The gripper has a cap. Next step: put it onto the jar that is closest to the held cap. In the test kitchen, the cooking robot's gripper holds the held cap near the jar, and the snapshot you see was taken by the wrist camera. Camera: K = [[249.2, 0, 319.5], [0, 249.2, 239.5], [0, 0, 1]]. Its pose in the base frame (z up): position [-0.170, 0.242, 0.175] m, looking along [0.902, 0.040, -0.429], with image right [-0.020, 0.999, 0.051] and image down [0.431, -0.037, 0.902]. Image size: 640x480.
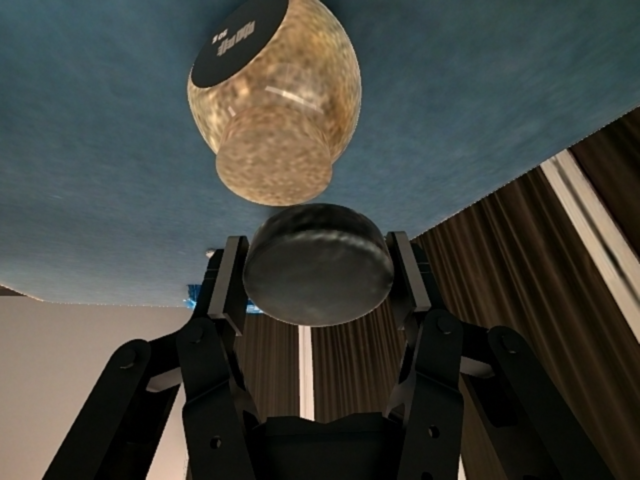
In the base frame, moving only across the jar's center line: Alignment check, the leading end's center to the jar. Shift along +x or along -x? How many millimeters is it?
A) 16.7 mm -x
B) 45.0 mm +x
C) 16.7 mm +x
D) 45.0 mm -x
A
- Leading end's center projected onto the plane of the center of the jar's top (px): (314, 194)
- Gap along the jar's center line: 38.4 mm
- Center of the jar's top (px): (276, 174)

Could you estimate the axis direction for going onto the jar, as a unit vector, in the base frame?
[0.00, 0.00, -1.00]

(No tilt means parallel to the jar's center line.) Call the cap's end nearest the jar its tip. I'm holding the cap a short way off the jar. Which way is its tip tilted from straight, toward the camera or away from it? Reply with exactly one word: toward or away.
away
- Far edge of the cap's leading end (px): (314, 301)
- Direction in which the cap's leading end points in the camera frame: [-0.04, -0.65, 0.76]

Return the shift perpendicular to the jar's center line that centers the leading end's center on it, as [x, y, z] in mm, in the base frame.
[-16.7, -18.5, 0.0]
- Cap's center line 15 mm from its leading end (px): (319, 285)
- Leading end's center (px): (318, 260)

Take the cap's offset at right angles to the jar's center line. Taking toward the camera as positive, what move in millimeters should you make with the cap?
15.7 mm

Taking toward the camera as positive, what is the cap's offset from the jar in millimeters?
-15.7 mm
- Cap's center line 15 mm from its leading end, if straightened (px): (319, 291)
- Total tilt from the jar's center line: 24°
